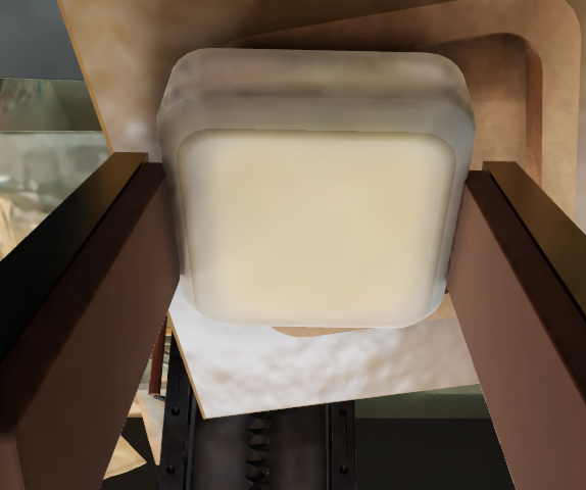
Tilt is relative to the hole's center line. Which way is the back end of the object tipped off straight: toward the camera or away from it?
The back end is tipped away from the camera.

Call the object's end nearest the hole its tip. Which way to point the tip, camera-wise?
Away from the camera.

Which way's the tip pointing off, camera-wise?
Toward the camera.

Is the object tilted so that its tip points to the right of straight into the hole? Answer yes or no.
yes

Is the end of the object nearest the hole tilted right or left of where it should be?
right

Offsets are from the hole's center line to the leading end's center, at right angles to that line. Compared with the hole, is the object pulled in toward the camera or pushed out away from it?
Pulled in

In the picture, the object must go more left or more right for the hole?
More right

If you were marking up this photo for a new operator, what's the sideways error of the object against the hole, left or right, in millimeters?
Left, 10.8 mm

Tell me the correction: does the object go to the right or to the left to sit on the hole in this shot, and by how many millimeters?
To the right, 10.8 millimeters

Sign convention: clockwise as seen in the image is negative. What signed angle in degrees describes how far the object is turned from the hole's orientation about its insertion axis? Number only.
-11
